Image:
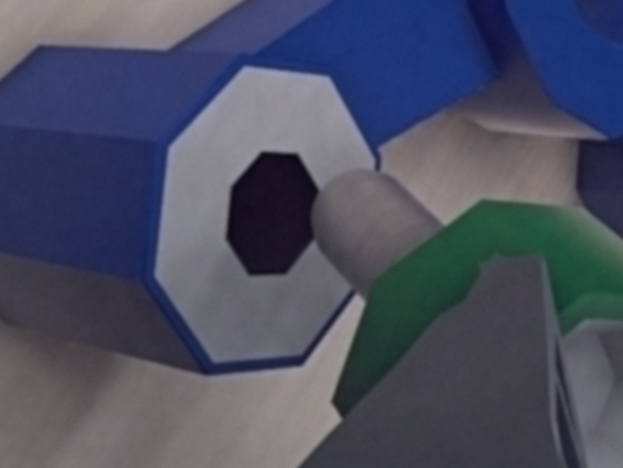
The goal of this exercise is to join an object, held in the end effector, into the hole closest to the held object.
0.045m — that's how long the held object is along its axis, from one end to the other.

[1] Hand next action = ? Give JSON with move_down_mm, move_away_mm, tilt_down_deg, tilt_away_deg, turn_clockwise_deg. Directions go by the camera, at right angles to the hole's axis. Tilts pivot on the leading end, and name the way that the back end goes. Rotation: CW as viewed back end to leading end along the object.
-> {"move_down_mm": 2.0, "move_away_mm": -1.1, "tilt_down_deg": -23, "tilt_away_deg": 13, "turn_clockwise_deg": 0}
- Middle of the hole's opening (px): (273, 213)
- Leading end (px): (349, 205)
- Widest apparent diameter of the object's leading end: 95 px
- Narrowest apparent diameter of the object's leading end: 71 px
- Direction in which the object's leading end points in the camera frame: [-0.52, -0.33, 0.79]
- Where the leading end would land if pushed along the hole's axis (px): (282, 197)
